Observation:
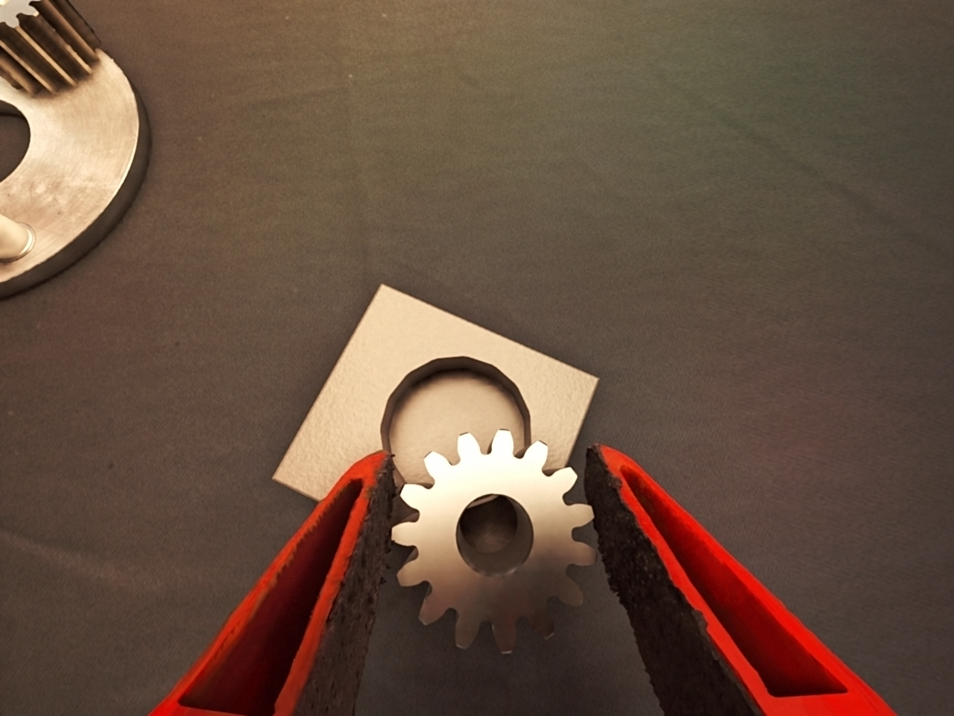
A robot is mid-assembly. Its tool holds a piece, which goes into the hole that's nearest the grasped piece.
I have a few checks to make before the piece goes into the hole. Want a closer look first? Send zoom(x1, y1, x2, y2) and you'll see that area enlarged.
zoom(280, 216, 780, 716)
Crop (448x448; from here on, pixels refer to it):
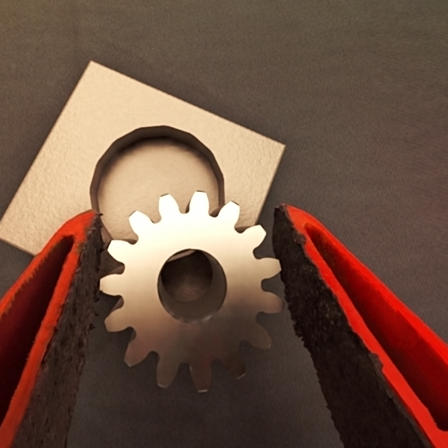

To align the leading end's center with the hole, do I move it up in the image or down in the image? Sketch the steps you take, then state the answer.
Leading end at (186, 273), hole at (157, 190)
Gap along the axis ≈ 6.3 mm
Pushed straight in, it lands at (185, 270)
Its miss has a component of 80.2 px down in the image
Scale that way ≈ 3.29 px/mm
Offset = 80.2 / 3.29 = 24.4 mm
Answer: up

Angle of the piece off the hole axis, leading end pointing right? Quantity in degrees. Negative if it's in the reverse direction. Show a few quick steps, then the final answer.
Leading end at (186, 273)
20 mm back along its center line: (190, 281)
If it were straight, that would be at (191, 282)
The difference has a component of 0.5 px left
At about 4.15 px/mm, that's 0.5 / 4.15 = 0.1 mm
Its top leans asin(0.1 / 20) = 0° that way
Answer: 0

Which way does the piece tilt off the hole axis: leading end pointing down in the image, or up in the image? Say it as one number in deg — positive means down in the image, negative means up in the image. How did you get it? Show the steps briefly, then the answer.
Leading end at (186, 273)
20 mm back along its center line: (190, 281)
If it were straight, that would be at (191, 282)
The difference has a component of 0.4 px up in the image
At about 4.47 px/mm, that's 0.4 / 4.47 = 0.1 mm
Its top leans asin(0.1 / 20) = 0° that way
Answer: 0

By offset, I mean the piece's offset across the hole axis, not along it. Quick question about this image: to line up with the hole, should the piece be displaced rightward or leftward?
It should be displaced leftward.

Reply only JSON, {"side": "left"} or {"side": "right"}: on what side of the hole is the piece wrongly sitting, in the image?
{"side": "right"}
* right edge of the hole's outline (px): (225, 190)
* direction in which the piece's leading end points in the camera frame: [-0.02, 0.27, 0.96]
